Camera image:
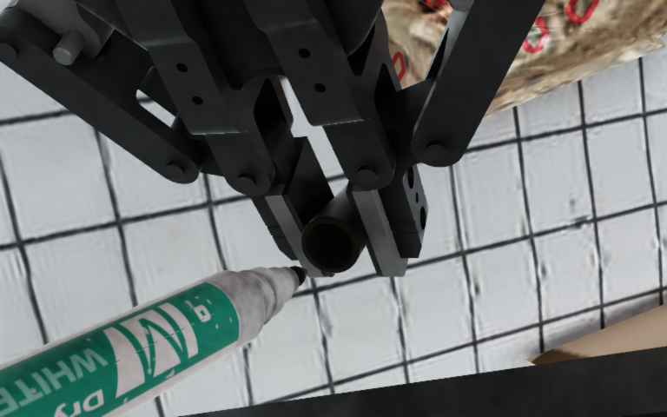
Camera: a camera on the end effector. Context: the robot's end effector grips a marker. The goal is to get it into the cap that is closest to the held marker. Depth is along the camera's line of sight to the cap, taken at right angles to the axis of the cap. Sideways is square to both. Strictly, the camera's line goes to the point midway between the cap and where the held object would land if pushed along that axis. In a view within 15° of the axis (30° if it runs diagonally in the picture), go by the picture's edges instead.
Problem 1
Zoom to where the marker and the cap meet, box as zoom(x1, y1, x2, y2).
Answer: zoom(200, 197, 420, 417)
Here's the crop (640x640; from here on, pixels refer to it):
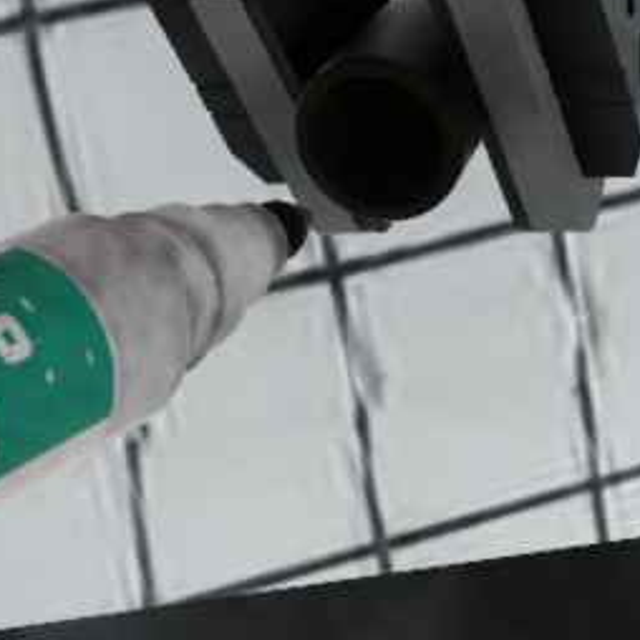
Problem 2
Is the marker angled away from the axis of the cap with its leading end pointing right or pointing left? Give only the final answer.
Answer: right
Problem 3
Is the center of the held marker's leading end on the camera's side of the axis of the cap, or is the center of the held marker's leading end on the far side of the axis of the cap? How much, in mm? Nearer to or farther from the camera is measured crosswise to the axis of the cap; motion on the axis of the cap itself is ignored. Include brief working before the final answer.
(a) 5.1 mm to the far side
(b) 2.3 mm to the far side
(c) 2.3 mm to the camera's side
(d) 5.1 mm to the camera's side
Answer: Leading end at (306, 215), cap at (375, 143)
Gap along the axis ≈ 19.4 mm
Pushed straight in, it lands at (381, 119)
Its miss has a component of 22.1 px towards the camera
Scale that way ≈ 9.66 px/mm
Offset = 22.1 / 9.66 = 2.3 mm
Final answer: c
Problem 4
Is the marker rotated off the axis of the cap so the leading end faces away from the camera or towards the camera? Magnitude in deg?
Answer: away, 1 deg
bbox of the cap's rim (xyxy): [307, 75, 445, 209]
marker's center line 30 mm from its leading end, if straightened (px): (157, 405)
